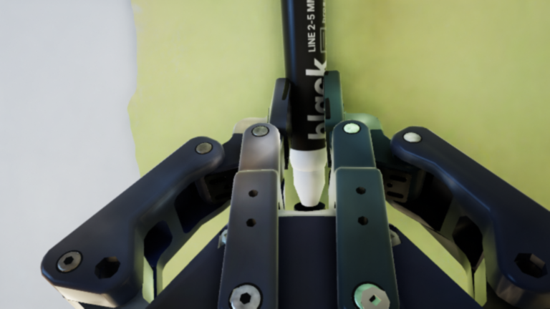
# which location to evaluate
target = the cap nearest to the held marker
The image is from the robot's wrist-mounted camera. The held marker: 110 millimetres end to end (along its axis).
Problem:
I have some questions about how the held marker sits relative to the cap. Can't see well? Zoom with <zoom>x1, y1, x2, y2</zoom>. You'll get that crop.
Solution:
<zoom>260, 80, 410, 230</zoom>
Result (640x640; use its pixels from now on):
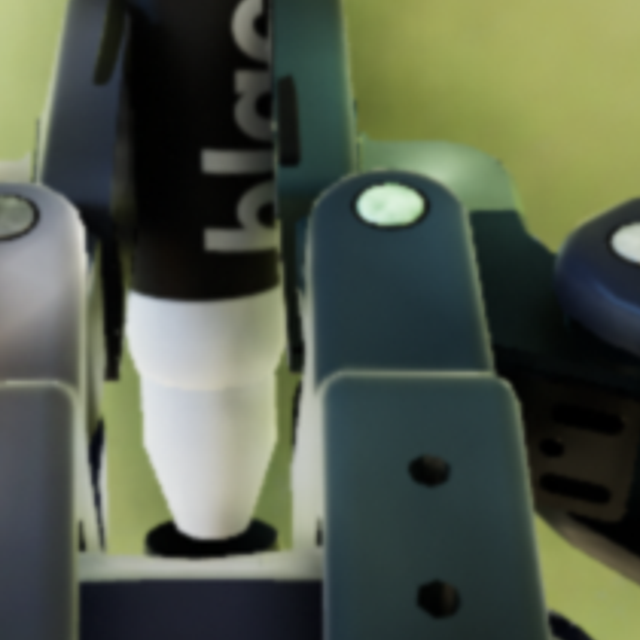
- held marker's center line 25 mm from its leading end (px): (205, 309)
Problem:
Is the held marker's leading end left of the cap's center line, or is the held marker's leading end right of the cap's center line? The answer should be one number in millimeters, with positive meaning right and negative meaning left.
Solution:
0
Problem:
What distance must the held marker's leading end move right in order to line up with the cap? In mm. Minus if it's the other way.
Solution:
0
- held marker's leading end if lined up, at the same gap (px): (210, 528)
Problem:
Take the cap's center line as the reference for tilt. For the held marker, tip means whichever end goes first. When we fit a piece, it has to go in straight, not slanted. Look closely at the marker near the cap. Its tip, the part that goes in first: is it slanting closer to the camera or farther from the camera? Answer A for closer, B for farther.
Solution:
B
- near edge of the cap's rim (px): (212, 564)
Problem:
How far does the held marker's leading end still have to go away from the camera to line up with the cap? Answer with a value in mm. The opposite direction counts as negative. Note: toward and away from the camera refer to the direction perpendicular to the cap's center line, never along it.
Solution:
-2
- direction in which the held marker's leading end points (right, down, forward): [0.06, 0.95, 0.30]
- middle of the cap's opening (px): (211, 539)
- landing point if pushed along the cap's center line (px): (213, 534)
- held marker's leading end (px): (212, 523)
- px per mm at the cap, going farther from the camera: 3.3
